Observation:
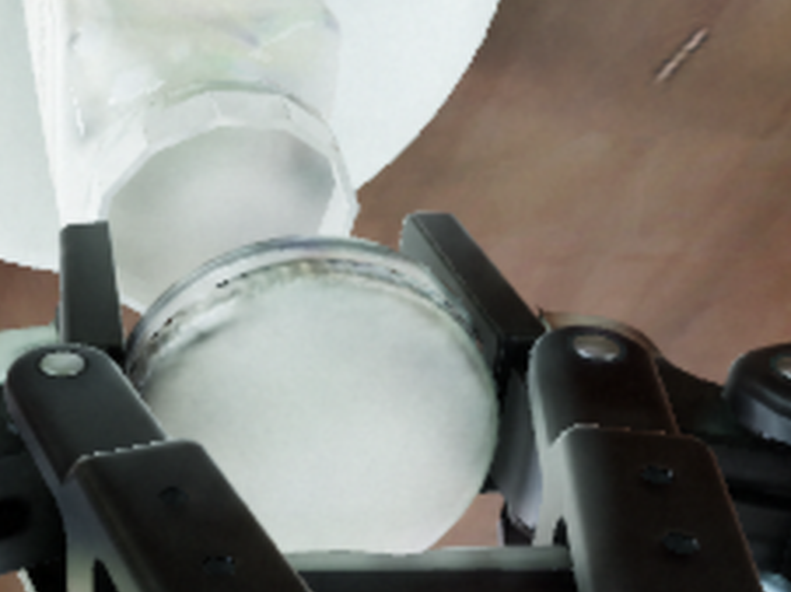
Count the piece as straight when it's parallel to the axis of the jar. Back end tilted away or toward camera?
toward

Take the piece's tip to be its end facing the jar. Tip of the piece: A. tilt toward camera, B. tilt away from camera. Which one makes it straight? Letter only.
A

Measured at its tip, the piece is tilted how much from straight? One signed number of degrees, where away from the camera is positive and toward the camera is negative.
+16°

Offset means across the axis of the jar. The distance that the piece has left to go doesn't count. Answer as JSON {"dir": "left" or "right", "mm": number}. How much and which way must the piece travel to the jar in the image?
{"dir": "left", "mm": 1.7}

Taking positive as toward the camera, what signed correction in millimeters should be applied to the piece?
-3.0 mm
